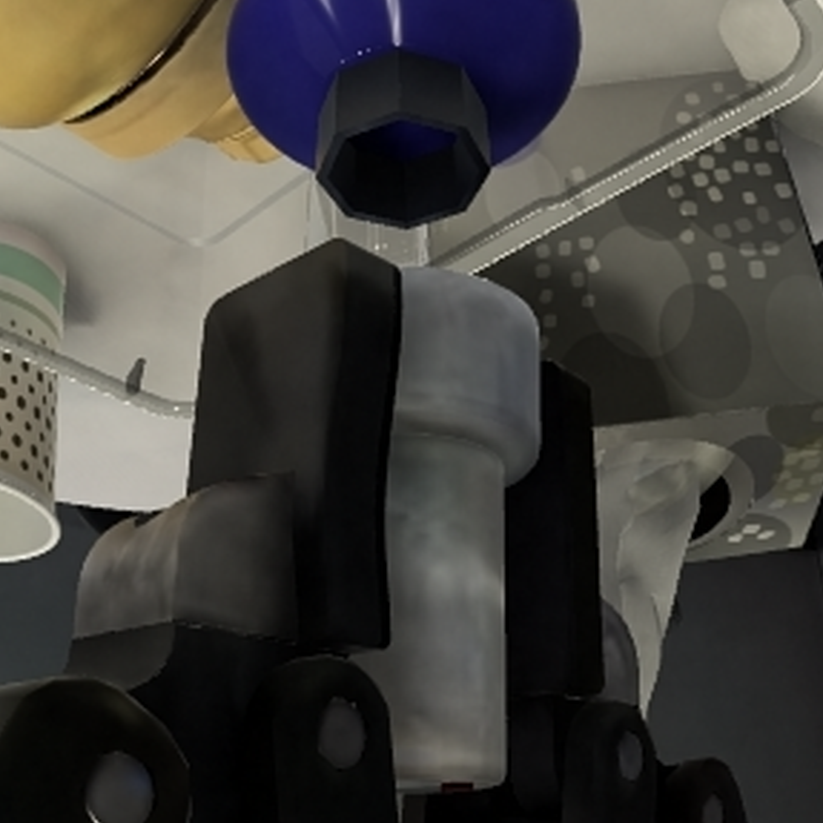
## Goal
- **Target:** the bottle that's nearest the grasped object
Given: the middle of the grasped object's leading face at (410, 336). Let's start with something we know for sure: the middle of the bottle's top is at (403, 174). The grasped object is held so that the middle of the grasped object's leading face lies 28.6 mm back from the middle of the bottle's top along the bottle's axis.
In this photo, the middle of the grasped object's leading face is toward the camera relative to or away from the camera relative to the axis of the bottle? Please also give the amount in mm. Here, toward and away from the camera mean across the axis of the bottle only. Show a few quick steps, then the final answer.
Leading end at (410, 336), bottle at (403, 174)
Gap along the axis ≈ 28.6 mm
Pushed straight on, it lands at (405, 147)
Its miss has a component of 27.0 px toward the camera
Scale that way ≈ 5.35 px/mm
Offset = 27.0 / 5.35 = 5.0 mm
So: Toward, 5.0 mm
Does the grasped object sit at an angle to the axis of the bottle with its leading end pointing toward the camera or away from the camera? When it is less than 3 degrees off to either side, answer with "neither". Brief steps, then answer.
Leading end at (410, 336)
30 mm back along its center line: (414, 606)
If it were straight, that would be at (420, 600)
The difference has a component of 6.4 px away from the camera
At about 3.26 px/mm, that's 6.4 / 3.26 = 2.0 mm
Its tail end leans asin(2.0 / 30) = 4° that way, so its leading end points toward the camera
So: Toward
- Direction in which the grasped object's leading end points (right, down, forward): [-0.03, -0.90, 0.44]
